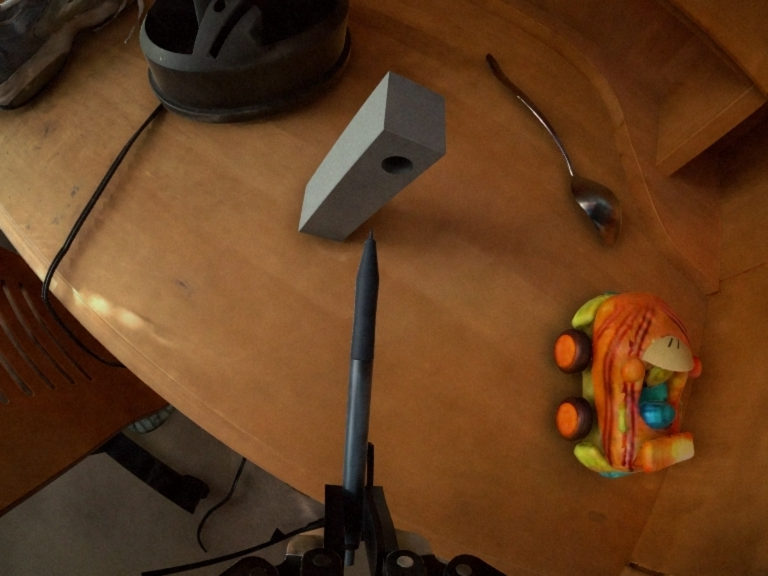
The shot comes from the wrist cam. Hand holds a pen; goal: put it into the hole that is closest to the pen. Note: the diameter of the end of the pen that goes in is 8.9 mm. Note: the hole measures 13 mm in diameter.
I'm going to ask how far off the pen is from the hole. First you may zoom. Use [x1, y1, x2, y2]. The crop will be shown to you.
[270, 110, 470, 310]
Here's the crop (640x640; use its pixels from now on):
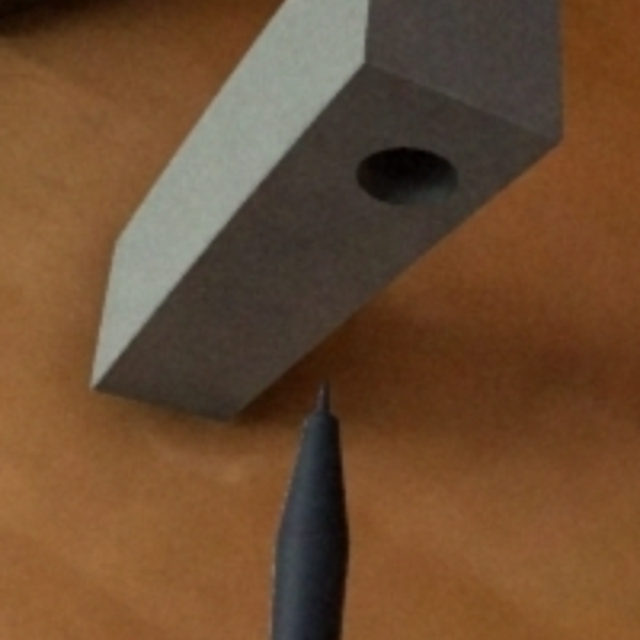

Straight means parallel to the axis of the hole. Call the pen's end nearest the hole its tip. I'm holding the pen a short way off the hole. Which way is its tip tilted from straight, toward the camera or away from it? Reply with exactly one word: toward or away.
toward

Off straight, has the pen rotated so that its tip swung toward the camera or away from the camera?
Toward the camera

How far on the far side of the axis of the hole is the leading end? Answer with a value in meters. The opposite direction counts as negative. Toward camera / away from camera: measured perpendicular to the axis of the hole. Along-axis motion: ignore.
0.007

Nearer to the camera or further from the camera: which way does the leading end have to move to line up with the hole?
Nearer

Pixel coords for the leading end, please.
(325, 378)

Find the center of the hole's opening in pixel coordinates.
(407, 178)

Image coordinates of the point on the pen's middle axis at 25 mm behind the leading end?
(309, 584)

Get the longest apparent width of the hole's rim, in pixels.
103 px

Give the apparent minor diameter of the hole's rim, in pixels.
58 px

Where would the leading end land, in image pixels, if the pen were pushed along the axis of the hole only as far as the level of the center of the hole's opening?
(342, 202)
